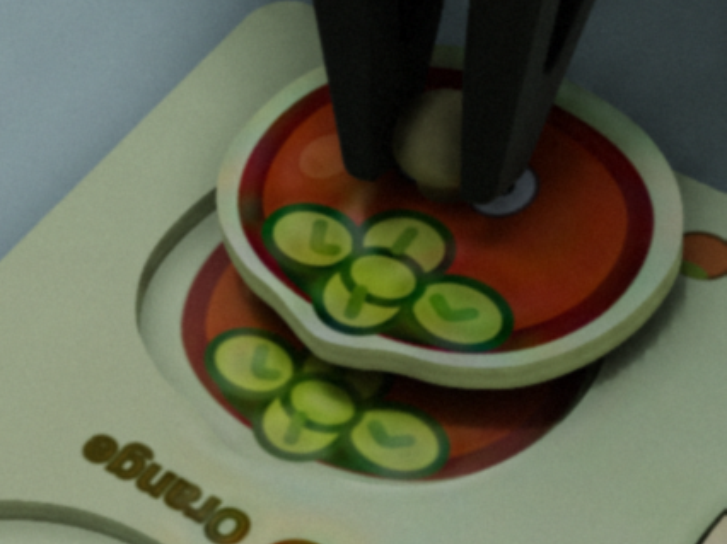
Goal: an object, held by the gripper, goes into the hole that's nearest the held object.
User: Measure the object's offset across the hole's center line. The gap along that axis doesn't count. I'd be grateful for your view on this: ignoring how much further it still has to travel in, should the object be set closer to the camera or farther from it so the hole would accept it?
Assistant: closer
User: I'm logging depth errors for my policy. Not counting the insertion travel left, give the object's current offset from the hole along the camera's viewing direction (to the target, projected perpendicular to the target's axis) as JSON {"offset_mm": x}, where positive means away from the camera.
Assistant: {"offset_mm": 7.0}
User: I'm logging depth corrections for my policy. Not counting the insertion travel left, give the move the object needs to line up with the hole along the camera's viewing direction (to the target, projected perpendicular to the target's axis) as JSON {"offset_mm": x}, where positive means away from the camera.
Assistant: {"offset_mm": -7.0}
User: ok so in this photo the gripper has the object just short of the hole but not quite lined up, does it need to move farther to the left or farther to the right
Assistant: farther to the left
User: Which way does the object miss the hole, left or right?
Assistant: right
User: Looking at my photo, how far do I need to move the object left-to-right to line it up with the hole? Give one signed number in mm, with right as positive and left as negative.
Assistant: -9.7 mm
